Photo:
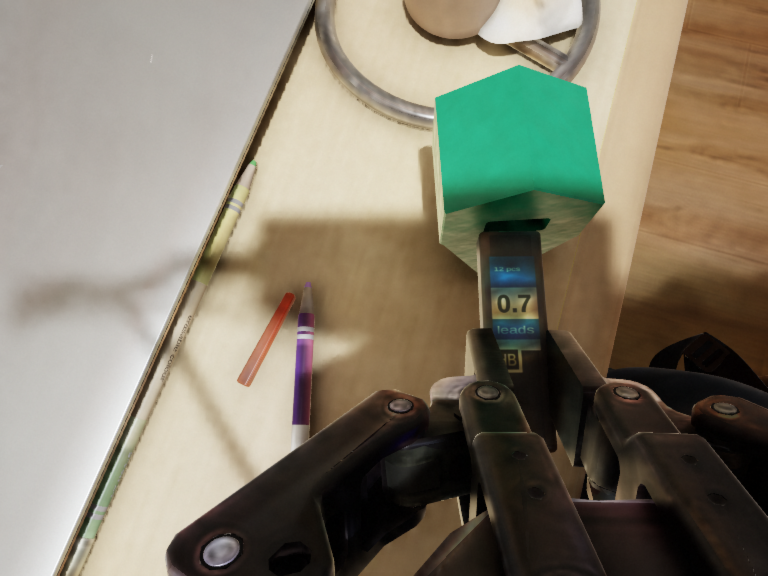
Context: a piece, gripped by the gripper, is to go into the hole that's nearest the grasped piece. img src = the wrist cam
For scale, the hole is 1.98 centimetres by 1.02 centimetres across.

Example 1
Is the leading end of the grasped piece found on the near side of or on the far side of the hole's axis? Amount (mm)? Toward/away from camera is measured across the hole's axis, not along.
Far side, 0.5 mm
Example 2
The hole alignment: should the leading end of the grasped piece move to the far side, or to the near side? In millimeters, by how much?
Near side, 0.5 mm
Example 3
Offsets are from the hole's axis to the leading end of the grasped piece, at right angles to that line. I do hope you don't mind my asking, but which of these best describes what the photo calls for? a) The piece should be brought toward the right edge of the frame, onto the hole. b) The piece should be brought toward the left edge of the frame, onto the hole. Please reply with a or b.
a
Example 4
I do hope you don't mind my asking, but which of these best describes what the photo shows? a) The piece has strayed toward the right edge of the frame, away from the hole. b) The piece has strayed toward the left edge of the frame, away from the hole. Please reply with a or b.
b
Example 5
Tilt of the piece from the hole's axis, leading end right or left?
Right
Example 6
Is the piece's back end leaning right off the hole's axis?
No
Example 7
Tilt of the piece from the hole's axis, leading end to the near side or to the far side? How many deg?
Far side, 1°
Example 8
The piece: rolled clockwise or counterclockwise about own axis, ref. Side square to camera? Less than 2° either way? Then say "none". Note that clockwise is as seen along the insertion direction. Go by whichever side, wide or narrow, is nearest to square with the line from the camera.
Clockwise
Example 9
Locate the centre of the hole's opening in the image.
(516, 226)
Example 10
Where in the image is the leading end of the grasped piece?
(507, 235)
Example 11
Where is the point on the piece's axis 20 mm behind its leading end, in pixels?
(511, 296)
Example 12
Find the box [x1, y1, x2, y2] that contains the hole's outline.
[482, 217, 551, 233]
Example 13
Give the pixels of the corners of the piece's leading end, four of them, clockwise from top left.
(479, 230), (541, 229), (534, 240), (475, 240)
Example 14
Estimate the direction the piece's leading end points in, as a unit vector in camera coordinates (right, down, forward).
[0.00, -0.96, 0.27]
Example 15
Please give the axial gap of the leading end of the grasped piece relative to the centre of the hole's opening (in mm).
2.5 mm
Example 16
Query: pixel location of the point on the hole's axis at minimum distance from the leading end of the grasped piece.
(516, 233)
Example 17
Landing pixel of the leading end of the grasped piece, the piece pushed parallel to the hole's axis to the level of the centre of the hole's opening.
(506, 227)
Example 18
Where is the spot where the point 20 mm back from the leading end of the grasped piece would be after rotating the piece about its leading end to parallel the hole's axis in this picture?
(514, 296)
